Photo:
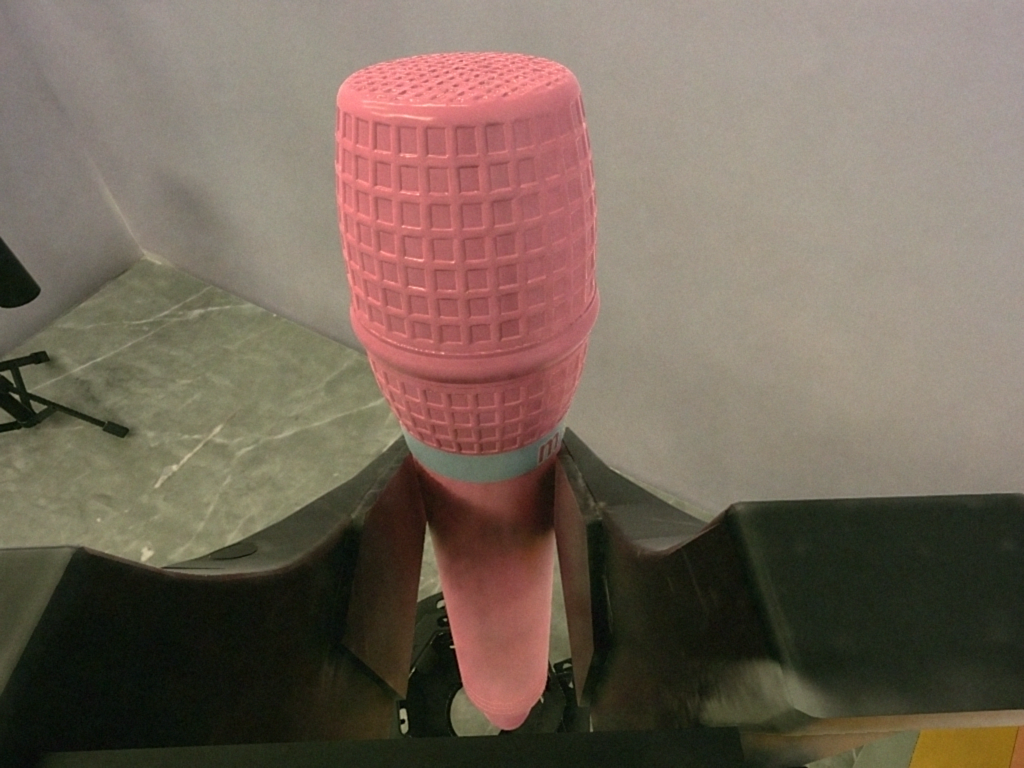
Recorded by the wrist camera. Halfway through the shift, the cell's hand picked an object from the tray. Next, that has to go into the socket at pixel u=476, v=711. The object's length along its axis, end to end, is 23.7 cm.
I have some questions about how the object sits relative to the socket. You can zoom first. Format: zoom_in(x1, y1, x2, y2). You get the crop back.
zoom_in(390, 538, 620, 768)
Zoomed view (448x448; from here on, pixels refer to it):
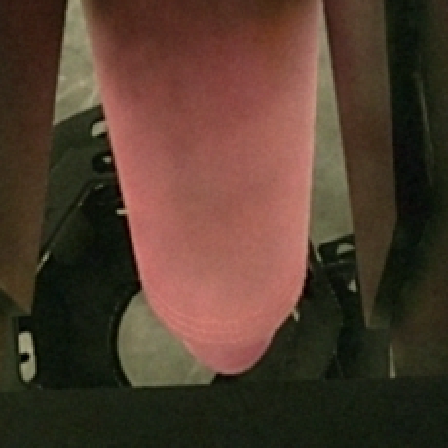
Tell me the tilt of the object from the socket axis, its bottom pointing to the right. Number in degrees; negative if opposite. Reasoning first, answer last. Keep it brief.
Bottom at (228, 333)
50 mm back along its center line: (220, 227)
If it were straight, that would be at (225, 294)
The difference has a component of 5.6 px to the left
At about 5.53 px/mm, that's 5.6 / 5.53 = 1.0 mm
Its top leans asin(1.0 / 50) = 1° that way, so its bottom points to the right
=> 1
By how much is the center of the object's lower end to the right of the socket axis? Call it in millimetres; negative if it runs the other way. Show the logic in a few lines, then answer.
Bottom at (228, 333), socket at (169, 337)
Gap along the axis ≈ 48.2 mm
Pushed straight in, it lands at (231, 359)
Its miss has a component of 62.0 px to the right
Scale that way ≈ 3.99 px/mm
Offset = 62.0 / 3.99 = 15.5 mm
=> 15.5
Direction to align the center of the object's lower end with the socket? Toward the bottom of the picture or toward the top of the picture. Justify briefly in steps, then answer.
Bottom at (228, 333), socket at (169, 337)
Gap along the axis ≈ 48.2 mm
Pushed straight in, it lands at (231, 359)
Its miss has a component of 21.7 px toward the bottom of the picture
Scale that way ≈ 4.62 px/mm
Offset = 21.7 / 4.62 = 4.7 mm
=> Up
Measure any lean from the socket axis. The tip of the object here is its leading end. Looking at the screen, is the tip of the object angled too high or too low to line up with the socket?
Too low
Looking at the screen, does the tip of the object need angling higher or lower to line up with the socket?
Higher
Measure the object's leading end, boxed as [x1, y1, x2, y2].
[189, 292, 268, 376]
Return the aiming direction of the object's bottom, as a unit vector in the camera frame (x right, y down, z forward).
[0.02, 0.76, 0.64]
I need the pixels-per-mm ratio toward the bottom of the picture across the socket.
4.6
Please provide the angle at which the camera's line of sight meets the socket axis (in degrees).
7°
